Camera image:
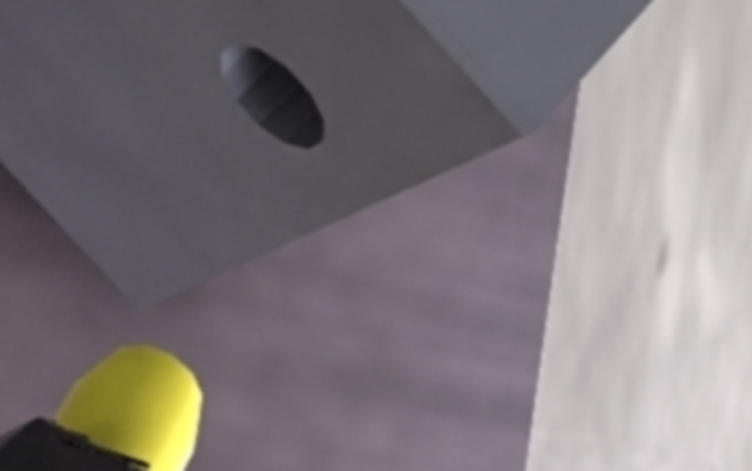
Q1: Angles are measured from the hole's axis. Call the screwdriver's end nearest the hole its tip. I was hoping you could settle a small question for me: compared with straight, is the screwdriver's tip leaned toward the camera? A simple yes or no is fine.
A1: No

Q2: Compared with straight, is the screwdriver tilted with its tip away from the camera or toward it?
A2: It's tilted with its tip away from the camera.

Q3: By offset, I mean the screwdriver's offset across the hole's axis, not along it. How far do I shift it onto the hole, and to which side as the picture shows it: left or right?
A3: 8 mm to the left

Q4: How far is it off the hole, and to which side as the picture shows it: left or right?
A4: 8 mm to the right

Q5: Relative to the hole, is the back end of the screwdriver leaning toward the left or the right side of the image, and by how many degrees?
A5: Toward the right side, 9 degrees

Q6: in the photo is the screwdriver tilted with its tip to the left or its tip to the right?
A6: left

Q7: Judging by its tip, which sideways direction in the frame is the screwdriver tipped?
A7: Left
